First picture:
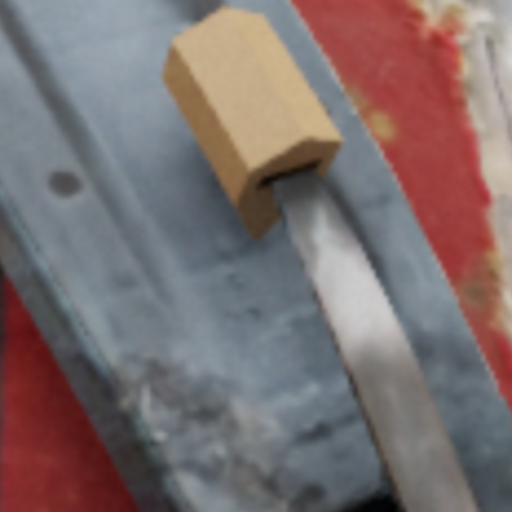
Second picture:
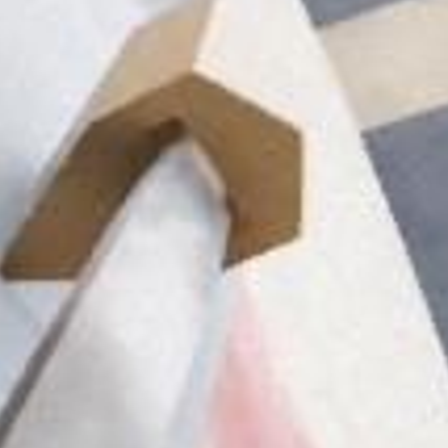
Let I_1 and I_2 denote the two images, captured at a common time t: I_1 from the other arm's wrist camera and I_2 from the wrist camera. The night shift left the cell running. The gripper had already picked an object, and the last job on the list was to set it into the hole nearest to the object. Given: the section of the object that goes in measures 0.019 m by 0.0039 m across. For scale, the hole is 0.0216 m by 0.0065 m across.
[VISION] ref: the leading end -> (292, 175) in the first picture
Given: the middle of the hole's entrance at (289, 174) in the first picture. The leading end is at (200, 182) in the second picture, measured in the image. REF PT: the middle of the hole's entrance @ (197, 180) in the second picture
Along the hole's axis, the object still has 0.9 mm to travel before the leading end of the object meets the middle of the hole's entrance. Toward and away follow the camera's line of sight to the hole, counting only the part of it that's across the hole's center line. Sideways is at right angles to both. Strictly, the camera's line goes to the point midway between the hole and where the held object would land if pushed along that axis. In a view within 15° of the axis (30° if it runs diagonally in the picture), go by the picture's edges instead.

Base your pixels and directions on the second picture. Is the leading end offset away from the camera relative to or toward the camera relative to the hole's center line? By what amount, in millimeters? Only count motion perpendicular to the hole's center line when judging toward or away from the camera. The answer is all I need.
Toward, 0.2 mm

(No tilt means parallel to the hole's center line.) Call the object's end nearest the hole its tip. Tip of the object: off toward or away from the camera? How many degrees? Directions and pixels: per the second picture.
Toward, 4°

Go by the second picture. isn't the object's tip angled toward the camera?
yes
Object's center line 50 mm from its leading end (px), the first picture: (367, 338)
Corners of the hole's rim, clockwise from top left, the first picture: (260, 178), (323, 158), (316, 170), (254, 190)
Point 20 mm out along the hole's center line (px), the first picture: (322, 233)
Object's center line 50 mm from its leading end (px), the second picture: (117, 361)
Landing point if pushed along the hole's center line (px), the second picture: (201, 180)
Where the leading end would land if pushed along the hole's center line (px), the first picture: (290, 173)

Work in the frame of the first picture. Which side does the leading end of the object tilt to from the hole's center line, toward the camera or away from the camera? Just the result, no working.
Toward
